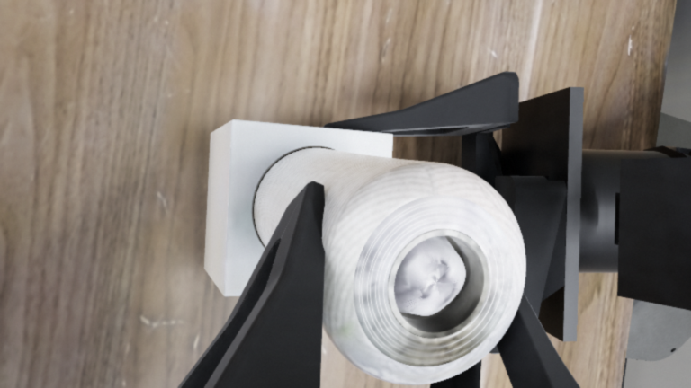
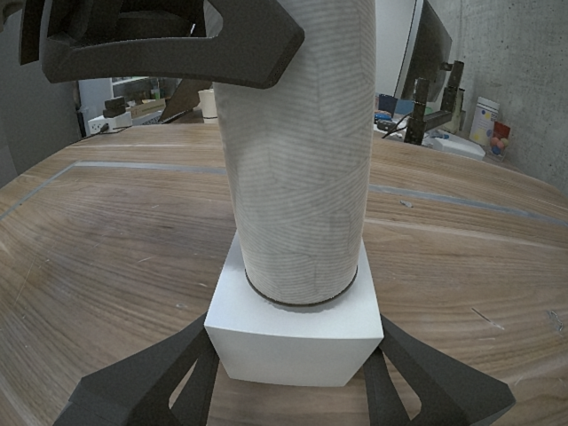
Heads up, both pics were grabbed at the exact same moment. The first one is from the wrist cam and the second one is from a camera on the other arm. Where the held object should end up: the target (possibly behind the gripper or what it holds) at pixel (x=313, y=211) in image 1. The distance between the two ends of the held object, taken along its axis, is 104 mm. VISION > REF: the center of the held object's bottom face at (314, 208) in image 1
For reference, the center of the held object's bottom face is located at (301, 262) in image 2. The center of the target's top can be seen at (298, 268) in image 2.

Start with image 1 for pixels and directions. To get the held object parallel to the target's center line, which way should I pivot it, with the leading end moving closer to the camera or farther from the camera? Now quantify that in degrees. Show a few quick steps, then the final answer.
Leading end at (314, 208)
50 mm back along its center line: (356, 233)
If it were straight, that would be at (364, 218)
The difference has a component of 5.3 px closer to the camera
At about 3.12 px/mm, that's 5.3 / 3.12 = 1.7 mm
Its tail end leans asin(1.7 / 50) = 2° that way, so its leading end points farther from the camera
Answer: 2° closer
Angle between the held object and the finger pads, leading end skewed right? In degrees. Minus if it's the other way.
0
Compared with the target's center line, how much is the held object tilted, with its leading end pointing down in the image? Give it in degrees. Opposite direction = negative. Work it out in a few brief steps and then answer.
Leading end at (314, 208)
50 mm back along its center line: (356, 233)
If it were straight, that would be at (364, 218)
The difference has a component of 17.1 px down in the image
At about 3.37 px/mm, that's 17.1 / 3.37 = 5.1 mm
Its tail end leans asin(5.1 / 50) = 6° that way, so its leading end points up in the image
Answer: -6
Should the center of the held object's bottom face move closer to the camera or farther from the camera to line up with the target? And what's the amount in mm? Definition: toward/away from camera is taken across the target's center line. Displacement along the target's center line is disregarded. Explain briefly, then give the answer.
Image 1: leading end at (314, 208), target at (313, 211)
Image 2: leading end at (301, 262), target at (298, 268)
Let g be the gap along the axis, d the offset away from image 1's camera, and s the offset downward in image 1
s ≈ -0.9 mm
In image 1 it looks 0.4 mm out along the axis: 0.3 g + 0.95 d + 0.01 s = 0.4
In image 2 it looks 2.7 mm out along the axis: 0.68 g - 0.73 d + 0.08 s = 2.7
Solving: g = 3.4 mm, d = -0.6 mm
Answer: 0.6 mm farther
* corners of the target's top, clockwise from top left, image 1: (231, 118), (394, 133), (386, 293), (222, 297)
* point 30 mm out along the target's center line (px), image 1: (339, 216)
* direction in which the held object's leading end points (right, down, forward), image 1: [-0.30, -0.12, 0.95]
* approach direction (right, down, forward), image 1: [-0.35, -0.03, 0.94]
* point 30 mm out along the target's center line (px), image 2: (304, 211)
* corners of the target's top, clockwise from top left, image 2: (239, 218), (360, 227), (385, 338), (202, 325)
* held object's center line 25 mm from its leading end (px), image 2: (299, 212)
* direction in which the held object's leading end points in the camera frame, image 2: [0.06, 0.85, 0.52]
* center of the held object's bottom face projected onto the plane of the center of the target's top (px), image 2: (300, 268)
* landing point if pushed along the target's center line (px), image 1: (311, 208)
